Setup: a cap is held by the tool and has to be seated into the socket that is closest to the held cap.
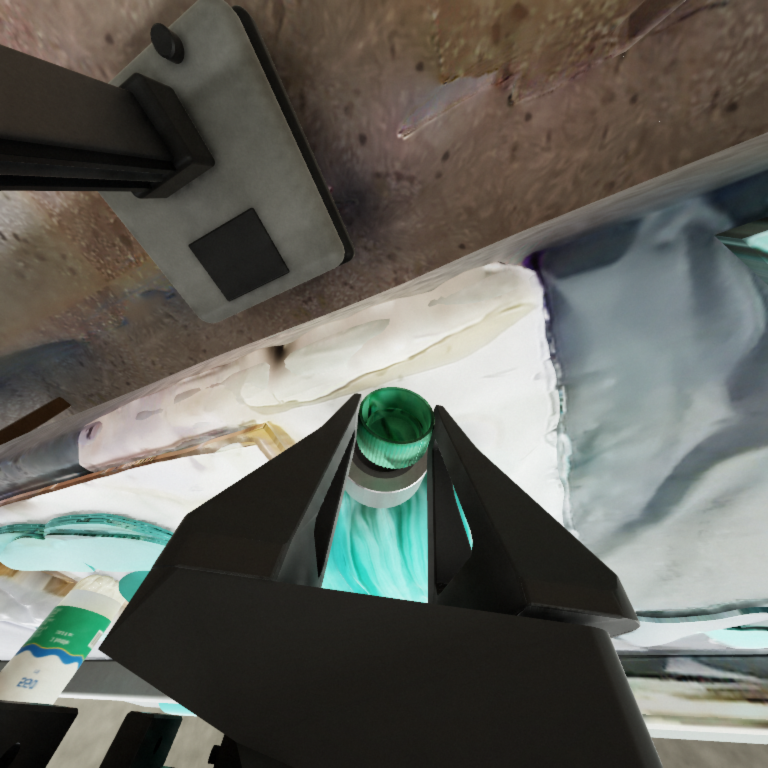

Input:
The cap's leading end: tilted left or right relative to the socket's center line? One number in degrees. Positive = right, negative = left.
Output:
0
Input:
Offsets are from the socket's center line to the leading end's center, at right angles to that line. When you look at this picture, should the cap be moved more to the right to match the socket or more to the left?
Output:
left
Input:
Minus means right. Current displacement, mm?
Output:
-3.3 mm
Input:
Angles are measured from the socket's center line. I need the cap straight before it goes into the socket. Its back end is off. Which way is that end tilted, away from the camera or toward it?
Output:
Away from the camera.
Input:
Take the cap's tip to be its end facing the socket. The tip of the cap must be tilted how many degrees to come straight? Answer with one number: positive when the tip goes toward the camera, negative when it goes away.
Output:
-9°
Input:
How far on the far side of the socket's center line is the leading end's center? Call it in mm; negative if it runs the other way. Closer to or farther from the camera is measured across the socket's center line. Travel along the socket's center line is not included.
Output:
-11.9
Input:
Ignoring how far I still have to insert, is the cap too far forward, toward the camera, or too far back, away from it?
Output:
It's too far forward.
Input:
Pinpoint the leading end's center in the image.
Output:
(391, 438)
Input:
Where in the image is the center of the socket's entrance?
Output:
(384, 442)
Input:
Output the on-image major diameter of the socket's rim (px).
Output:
60 px
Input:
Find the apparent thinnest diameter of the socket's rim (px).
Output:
54 px
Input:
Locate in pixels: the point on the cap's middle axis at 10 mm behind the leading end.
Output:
(394, 423)
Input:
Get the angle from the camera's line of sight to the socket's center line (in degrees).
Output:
27°
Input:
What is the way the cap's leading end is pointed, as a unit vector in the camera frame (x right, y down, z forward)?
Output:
[-0.11, 0.74, 0.67]
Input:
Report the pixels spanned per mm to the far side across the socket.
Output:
1.7
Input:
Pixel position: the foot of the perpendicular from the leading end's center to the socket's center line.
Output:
(388, 414)
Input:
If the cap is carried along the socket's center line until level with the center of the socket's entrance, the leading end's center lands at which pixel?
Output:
(386, 464)
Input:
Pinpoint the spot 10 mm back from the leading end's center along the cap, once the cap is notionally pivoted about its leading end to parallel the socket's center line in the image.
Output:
(394, 426)
